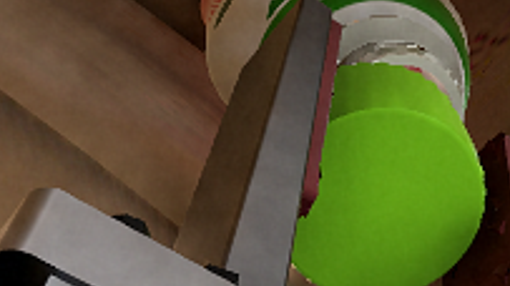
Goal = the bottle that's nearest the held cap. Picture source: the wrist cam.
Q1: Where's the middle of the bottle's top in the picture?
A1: (400, 119)
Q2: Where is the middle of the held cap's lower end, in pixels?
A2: (367, 155)
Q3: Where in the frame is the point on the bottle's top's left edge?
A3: (333, 123)
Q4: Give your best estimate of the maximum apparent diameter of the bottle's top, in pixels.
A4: 134 px
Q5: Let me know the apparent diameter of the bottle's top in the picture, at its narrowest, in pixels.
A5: 123 px
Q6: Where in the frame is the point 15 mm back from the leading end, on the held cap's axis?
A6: (379, 202)
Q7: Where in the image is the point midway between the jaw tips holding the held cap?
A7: (392, 111)
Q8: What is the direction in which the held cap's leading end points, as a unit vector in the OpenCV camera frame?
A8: [-0.15, -0.25, 0.96]
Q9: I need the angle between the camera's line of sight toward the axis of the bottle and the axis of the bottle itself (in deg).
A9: 21°
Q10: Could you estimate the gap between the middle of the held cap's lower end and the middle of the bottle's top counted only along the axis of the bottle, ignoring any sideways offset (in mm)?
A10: 23.3 mm
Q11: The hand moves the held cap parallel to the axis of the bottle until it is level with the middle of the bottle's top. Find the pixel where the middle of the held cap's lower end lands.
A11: (341, 116)
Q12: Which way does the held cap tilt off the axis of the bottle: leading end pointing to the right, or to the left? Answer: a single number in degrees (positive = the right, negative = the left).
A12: 5
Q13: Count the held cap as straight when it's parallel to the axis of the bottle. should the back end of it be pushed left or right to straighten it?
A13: right
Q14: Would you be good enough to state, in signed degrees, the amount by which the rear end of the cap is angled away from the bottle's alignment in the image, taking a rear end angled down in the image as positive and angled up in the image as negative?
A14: +8°
